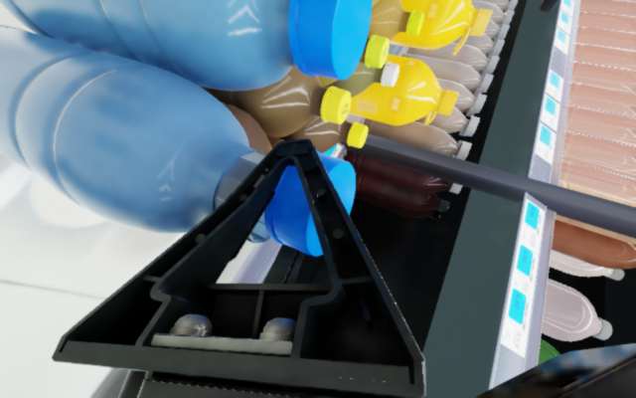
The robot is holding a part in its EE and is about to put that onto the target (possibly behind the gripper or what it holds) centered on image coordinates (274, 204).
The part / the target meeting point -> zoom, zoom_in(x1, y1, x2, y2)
zoom_in(190, 100, 380, 290)
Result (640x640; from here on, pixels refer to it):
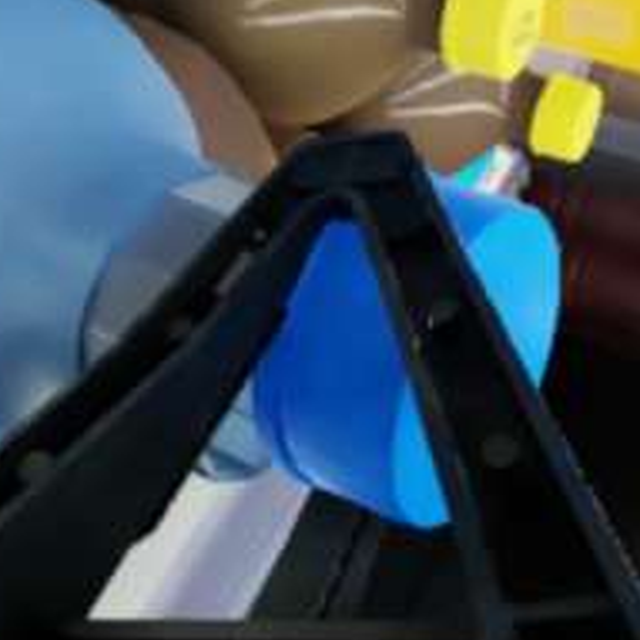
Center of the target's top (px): (286, 350)
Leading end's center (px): (365, 325)
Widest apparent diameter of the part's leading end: 334 px
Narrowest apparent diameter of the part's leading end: 172 px
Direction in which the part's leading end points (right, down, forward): [-0.84, -0.30, 0.44]
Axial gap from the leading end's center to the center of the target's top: 5.6 mm
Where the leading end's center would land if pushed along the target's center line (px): (330, 310)
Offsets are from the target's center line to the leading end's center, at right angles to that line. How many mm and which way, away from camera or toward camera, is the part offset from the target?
6.9 mm away from the camera.
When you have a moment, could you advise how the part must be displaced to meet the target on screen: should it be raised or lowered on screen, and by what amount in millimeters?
Lowered, 7.0 mm
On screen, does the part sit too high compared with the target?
Yes
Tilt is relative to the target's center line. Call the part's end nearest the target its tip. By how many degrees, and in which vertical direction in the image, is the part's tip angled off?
2° down
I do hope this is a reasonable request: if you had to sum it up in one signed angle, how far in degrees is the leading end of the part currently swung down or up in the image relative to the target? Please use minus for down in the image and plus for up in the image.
-2°
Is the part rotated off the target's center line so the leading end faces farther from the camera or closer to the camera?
Farther
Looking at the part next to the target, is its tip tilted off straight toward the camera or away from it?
Its tip is tilted off away from the camera.
